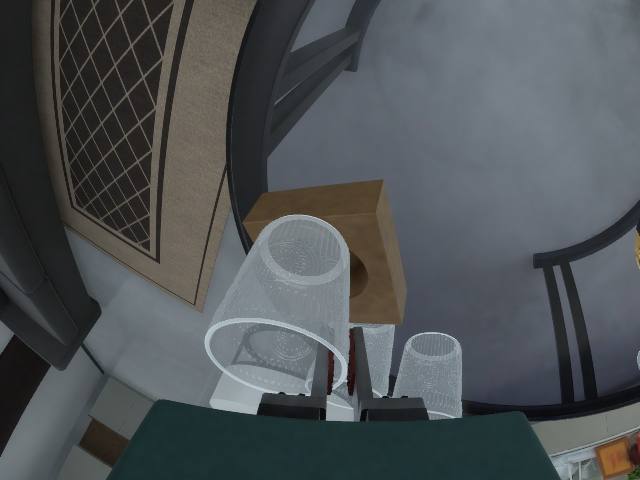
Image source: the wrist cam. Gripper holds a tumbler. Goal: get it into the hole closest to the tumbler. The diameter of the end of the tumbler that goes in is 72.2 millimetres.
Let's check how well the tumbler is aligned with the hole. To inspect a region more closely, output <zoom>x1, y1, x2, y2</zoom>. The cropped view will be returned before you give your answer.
<zoom>150, 80, 440, 370</zoom>
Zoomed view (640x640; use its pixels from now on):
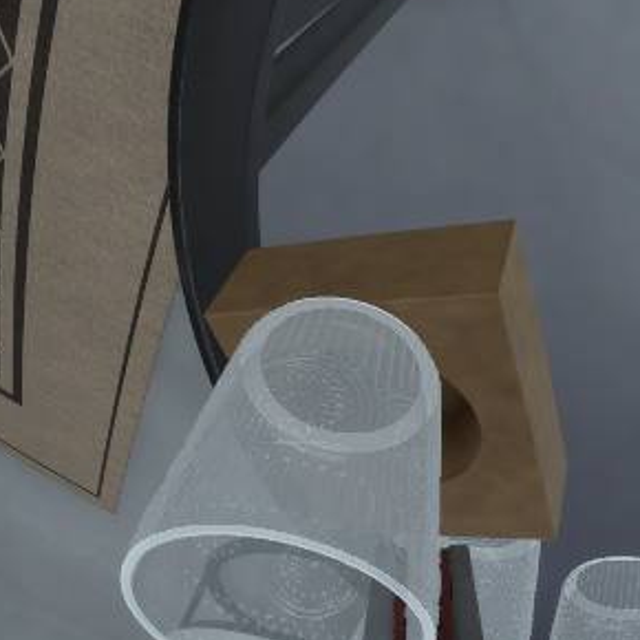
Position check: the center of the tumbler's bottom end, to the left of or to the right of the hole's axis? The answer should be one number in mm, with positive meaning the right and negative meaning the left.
-20
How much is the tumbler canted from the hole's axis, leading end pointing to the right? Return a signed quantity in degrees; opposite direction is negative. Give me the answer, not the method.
-6.5
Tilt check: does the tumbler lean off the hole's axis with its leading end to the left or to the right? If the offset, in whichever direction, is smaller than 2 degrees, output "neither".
Left
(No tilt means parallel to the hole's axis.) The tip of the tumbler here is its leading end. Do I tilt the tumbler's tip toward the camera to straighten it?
Yes.
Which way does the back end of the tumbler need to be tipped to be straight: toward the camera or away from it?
The back end needs to be tipped away from the camera.
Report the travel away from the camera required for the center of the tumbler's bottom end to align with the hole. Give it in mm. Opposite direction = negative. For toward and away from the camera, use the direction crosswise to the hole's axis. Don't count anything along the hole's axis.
+22
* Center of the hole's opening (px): (382, 424)
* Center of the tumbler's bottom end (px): (339, 374)
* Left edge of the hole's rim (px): (288, 385)
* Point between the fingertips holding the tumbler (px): (420, 571)
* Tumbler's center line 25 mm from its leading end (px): (325, 426)
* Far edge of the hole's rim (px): (358, 475)
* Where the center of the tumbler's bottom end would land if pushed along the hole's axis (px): (343, 364)
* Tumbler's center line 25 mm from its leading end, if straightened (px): (314, 430)
